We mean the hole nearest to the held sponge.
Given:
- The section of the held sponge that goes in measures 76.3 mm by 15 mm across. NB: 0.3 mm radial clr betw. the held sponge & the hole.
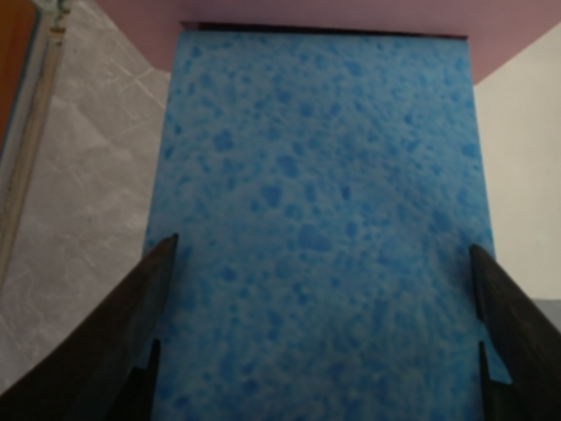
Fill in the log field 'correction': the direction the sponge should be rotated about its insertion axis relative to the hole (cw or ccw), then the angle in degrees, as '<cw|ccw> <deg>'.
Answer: cw 4
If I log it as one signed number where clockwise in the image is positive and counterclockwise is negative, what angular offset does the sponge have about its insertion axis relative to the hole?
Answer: -4°
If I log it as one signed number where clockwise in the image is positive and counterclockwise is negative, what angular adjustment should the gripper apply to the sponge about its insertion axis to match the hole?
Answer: 4°
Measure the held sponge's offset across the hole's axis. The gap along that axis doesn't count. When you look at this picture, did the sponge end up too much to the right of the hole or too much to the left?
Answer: left
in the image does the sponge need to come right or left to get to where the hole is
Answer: right
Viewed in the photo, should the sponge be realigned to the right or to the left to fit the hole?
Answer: Right
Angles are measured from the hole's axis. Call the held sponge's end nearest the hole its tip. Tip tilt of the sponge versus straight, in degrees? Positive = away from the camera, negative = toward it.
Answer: +4°
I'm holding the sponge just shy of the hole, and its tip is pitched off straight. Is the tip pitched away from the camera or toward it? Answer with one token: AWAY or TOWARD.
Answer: AWAY
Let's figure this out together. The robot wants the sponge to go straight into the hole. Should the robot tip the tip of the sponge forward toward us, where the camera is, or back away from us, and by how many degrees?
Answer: Forward toward us, 4 degrees.
